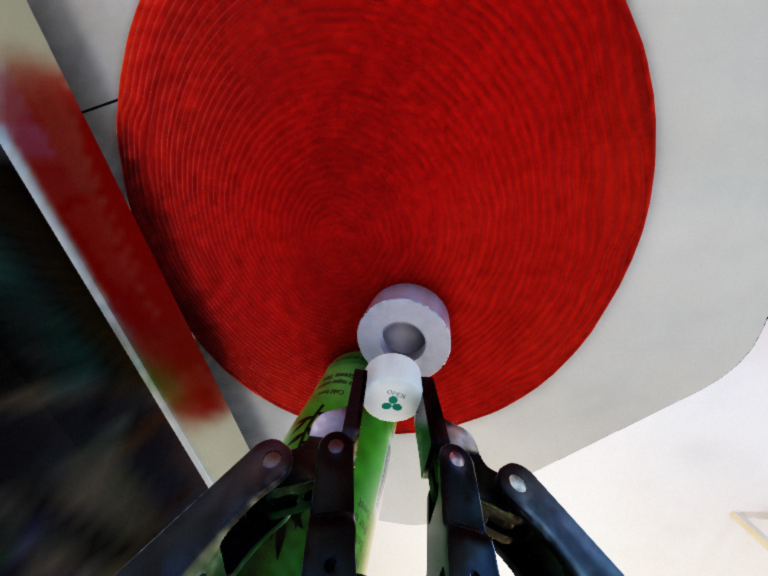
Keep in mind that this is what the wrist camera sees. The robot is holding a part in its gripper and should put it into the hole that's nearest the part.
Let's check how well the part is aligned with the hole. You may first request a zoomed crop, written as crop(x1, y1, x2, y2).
crop(320, 310, 460, 450)
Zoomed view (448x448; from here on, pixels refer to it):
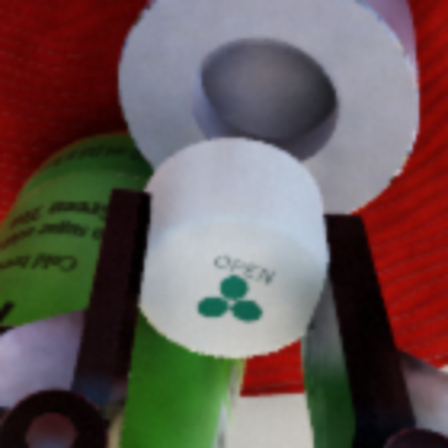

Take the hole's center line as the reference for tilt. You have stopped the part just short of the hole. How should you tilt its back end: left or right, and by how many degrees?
Left, 11.0°

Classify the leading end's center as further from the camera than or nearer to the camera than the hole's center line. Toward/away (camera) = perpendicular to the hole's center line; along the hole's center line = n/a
nearer

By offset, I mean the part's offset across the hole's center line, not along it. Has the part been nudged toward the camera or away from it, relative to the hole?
Toward it
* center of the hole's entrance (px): (262, 104)
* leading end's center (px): (231, 206)
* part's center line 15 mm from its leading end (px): (232, 278)
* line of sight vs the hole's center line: 33.6°
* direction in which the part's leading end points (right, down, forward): [0.03, -0.40, 0.91]
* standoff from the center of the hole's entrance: 34 mm
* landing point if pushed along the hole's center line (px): (260, 97)
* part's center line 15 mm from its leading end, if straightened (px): (214, 272)
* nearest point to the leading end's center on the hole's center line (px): (234, 214)
